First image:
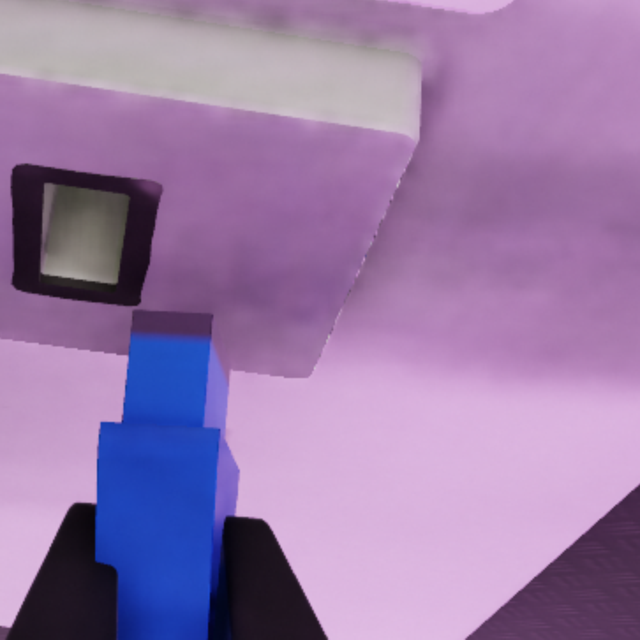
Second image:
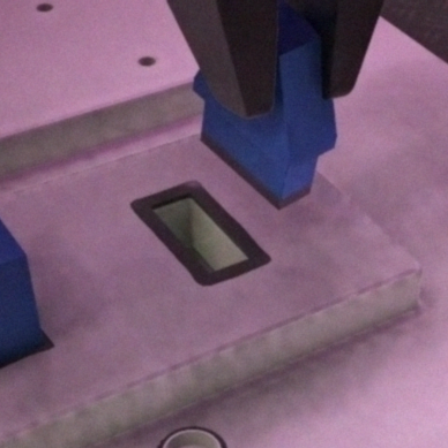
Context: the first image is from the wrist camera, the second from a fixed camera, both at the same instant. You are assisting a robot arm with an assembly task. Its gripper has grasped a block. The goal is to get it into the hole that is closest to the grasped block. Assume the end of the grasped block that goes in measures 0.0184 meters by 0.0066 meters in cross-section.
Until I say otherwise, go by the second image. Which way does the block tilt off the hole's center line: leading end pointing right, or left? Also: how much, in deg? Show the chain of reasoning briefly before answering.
Leading end at [254, 166]
20 mm back along its center line: [272, 61]
If it were straight, that would be at [254, 48]
The difference has a component of 17.9 px right
At about 7.12 px/mm, that's 17.9 / 7.12 = 2.5 mm
Its rear end leans asin(2.5 / 20) = 7° that way, so its leading end points left
So: Left, 7 degrees
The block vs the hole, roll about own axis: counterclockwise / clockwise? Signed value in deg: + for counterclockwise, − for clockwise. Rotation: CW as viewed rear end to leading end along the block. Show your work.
Across its leading end, its midline runs from [215, 132] to [294, 201]
Matched to the hole, that would run from [224, 128] to [285, 205]
So it's rolled about 11° counterclockwise
So: 11
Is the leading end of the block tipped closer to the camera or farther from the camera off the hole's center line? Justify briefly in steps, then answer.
If it were straight, the block would be seen about 56° from end-on
It's seen about 48° from end-on
Its rear end leans 56 - 48 = 8° closer to the camera, so its leading end points farther from the camera
So: Farther
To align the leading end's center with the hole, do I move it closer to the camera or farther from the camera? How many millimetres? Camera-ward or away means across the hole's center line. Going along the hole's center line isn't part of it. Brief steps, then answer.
The second image: leading end at [254, 166], hole at [199, 231]
The first image: leading end at [184, 338], hole at [81, 241]
Let g be the gap along the axis, d the offset away from the second image's camera, and s the offset to the right in the second image
s ≈ 8.6 mm
In the second image it looks 9.6 mm out along the axis: 0.79 g + 0.61 d - 0.02 s = 9.6
In the first image it looks 6.9 mm out along the axis: 0.89 g - 0.41 d + 0.21 s = 6.9
Solving: g = 8.2 mm, d = 5.4 mm
So: Closer, 5.4 mm
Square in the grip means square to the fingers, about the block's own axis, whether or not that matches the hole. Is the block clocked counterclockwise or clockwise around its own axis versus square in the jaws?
Counterclockwise
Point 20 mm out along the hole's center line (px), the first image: [48, 452]
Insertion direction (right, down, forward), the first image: [0.09, -0.87, 0.48]
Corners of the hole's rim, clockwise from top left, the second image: [148, 206], [190, 191], [252, 257], [208, 273]
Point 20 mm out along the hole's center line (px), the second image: [194, 119]
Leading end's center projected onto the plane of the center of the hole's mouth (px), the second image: [254, 209]
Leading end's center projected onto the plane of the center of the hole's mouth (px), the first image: [194, 255]
